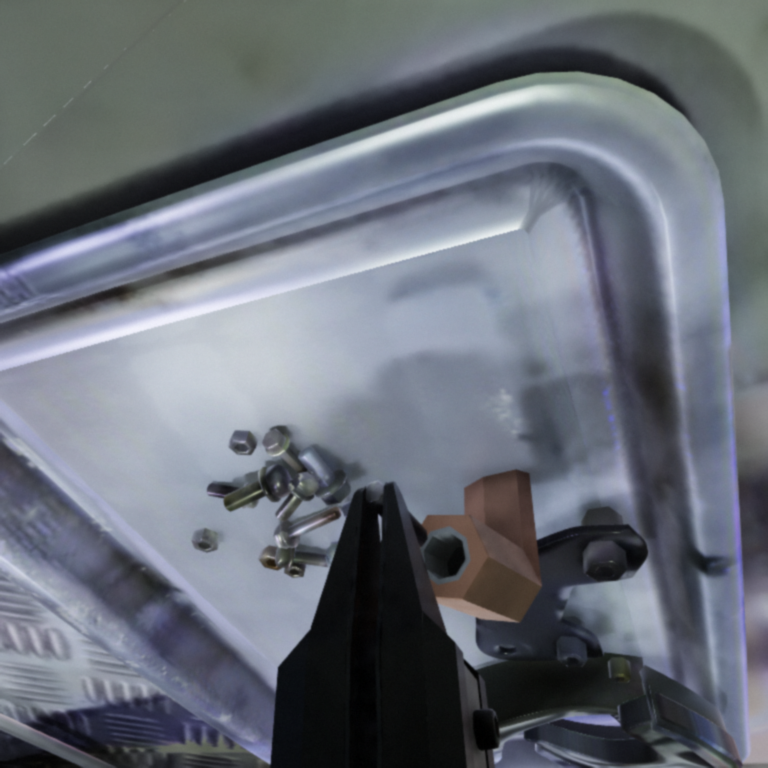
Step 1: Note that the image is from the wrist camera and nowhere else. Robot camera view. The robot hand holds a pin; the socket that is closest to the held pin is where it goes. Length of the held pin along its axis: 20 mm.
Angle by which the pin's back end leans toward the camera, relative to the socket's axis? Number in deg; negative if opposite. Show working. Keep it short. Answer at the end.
Leading end at (417,537)
10 mm back along its center line: (396,515)
If it were straight, that would be at (394,526)
The difference has a component of 3.4 px away from the camera
At about 4.32 px/mm, that's 3.4 / 4.32 = 0.8 mm
Its back end leans asin(0.8 / 10) = 5° that way, so its leading end points toward the camera
So: -5
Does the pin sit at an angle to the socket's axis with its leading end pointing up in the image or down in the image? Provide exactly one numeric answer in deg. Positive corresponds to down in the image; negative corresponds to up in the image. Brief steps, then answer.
Leading end at (417,537)
10 mm back along its center line: (396,515)
If it were straight, that would be at (394,526)
The difference has a component of 10.2 px up in the image
At about 5.18 px/mm, that's 10.2 / 5.18 = 2.0 mm
Its back end leans asin(2.0 / 10) = 12° that way, so its leading end points down in the image
So: +12
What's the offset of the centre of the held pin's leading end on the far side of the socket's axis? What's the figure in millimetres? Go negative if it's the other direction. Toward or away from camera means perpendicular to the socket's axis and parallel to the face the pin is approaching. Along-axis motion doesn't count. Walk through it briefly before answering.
Leading end at (417,537), socket at (444,555)
Gap along the axis ≈ 4.9 mm
Pushed straight in, it lands at (428,543)
Its miss has a component of 19.1 px away from the camera
Scale that way ≈ 4.24 px/mm
Offset = 19.1 / 4.24 = 4.5 mm
So: +4.5
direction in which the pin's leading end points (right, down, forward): [0.45, 0.60, 0.66]
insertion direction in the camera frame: [0.49, 0.41, 0.77]
